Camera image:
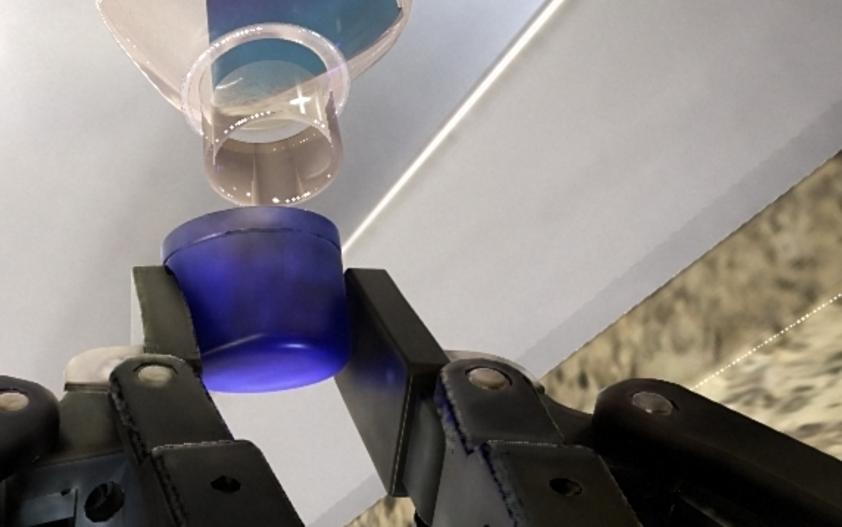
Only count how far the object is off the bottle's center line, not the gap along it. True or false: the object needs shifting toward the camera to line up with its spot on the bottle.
True

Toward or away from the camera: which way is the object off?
Away from the camera

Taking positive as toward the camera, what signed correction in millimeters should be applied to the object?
+0.6 mm

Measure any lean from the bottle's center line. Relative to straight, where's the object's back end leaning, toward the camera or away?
It's leaning away from the camera.

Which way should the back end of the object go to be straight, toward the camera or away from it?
Toward the camera, by 17°.

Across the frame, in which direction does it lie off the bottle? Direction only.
left

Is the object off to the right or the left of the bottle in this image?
The left

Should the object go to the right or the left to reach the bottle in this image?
The right
